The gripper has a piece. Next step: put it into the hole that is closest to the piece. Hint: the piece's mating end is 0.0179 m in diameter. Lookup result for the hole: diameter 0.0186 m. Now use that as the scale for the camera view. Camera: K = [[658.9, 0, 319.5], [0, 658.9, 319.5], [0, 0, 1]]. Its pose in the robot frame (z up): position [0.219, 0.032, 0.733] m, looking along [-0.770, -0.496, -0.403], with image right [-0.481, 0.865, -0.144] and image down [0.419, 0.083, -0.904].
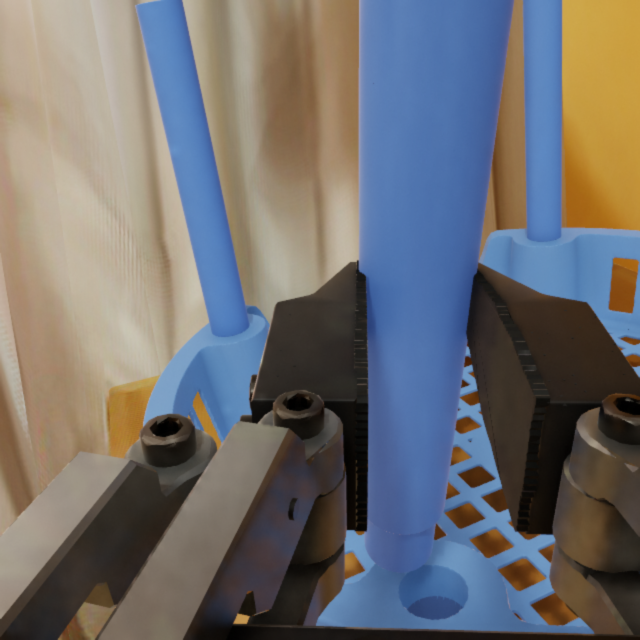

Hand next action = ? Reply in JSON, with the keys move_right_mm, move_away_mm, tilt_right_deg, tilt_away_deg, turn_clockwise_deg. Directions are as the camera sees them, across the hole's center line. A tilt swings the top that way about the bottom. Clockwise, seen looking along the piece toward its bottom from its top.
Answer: {"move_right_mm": 7.8, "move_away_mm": -1.1, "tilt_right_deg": -7, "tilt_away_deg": 15, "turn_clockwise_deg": 0}
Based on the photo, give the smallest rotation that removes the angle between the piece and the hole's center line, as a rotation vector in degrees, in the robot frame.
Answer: [12, -10, 0]
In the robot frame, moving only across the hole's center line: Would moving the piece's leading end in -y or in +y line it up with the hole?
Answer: +y
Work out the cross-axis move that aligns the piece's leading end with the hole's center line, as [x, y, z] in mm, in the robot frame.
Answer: [-2.5, 7.4, 0.0]
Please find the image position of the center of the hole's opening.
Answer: (433, 590)
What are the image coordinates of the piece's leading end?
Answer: (398, 543)
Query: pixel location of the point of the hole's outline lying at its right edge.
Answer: (467, 588)
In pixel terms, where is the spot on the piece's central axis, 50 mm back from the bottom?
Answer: (407, 413)
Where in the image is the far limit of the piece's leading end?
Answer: (396, 514)
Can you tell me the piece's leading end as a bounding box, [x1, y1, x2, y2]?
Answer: [364, 514, 432, 575]
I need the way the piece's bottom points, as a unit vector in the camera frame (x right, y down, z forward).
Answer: [0.04, 0.78, 0.63]
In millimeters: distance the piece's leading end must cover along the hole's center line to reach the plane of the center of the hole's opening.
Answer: 16.6 mm
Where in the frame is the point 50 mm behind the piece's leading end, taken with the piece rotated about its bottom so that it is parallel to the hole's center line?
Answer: (377, 379)
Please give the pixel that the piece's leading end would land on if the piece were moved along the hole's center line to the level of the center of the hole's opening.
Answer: (404, 589)
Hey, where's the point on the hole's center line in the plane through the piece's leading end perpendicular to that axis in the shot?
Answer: (428, 544)
